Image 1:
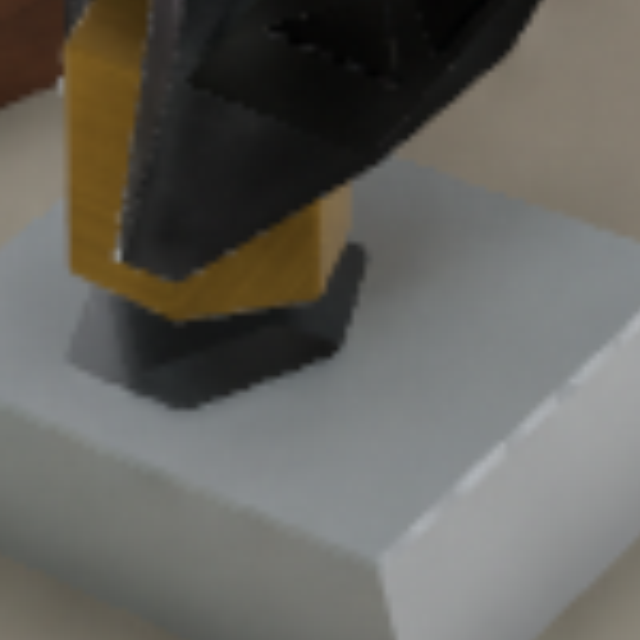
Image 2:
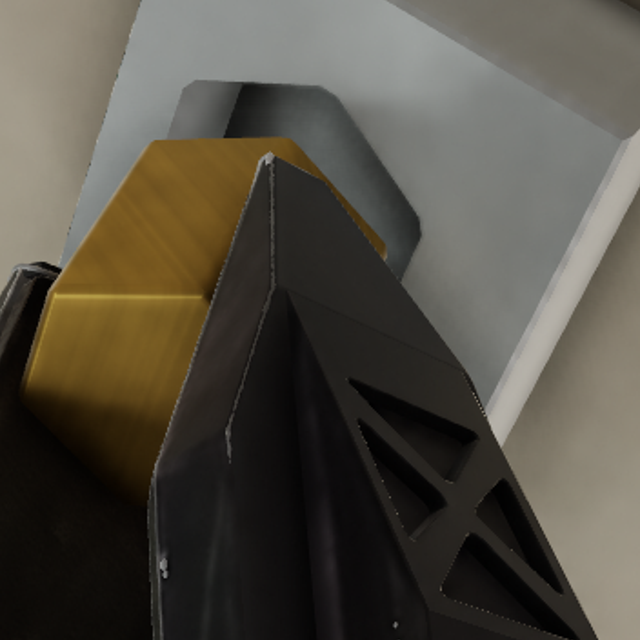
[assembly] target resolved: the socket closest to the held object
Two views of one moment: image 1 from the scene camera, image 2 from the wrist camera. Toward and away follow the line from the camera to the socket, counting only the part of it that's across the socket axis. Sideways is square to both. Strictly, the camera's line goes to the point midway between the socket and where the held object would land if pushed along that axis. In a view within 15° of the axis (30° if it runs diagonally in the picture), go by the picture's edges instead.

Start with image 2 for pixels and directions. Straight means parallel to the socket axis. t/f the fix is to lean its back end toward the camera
false

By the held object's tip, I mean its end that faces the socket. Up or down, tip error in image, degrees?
Up 13.6°
